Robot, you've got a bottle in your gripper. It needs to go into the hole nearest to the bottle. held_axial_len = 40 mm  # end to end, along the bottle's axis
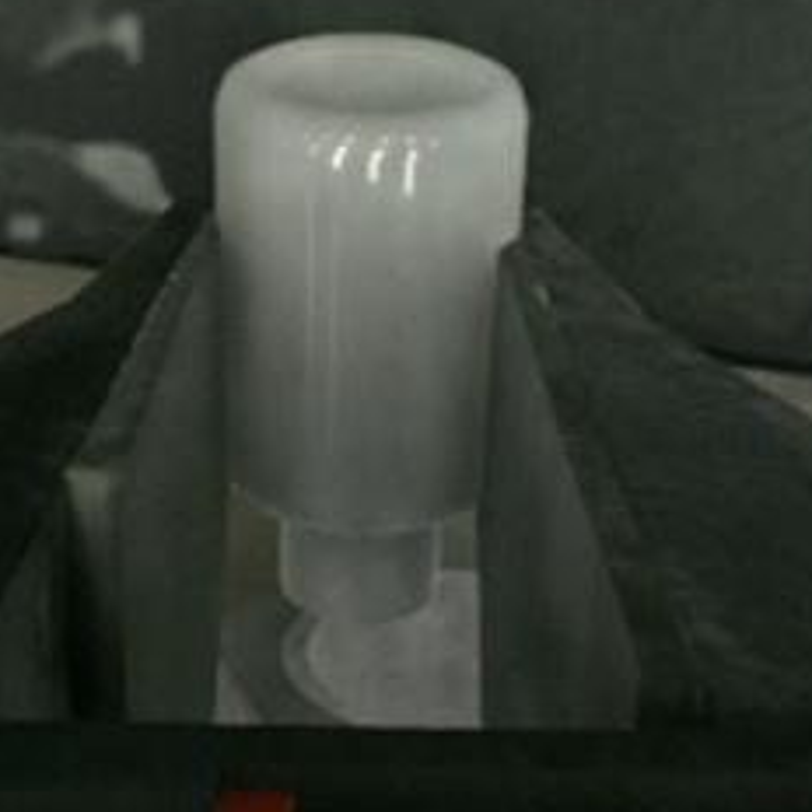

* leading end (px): [359, 580]
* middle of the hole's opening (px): [463, 651]
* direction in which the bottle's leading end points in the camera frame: [-0.02, 0.87, 0.50]
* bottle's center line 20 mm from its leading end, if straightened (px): [364, 333]
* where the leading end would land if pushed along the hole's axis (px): [358, 660]
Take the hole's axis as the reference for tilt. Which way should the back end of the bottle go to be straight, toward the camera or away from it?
Away from the camera, by 6°.
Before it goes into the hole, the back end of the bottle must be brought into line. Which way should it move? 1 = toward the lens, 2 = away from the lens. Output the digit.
2
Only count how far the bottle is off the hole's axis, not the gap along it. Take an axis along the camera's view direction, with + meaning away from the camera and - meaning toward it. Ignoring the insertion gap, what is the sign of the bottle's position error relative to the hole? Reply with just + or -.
-
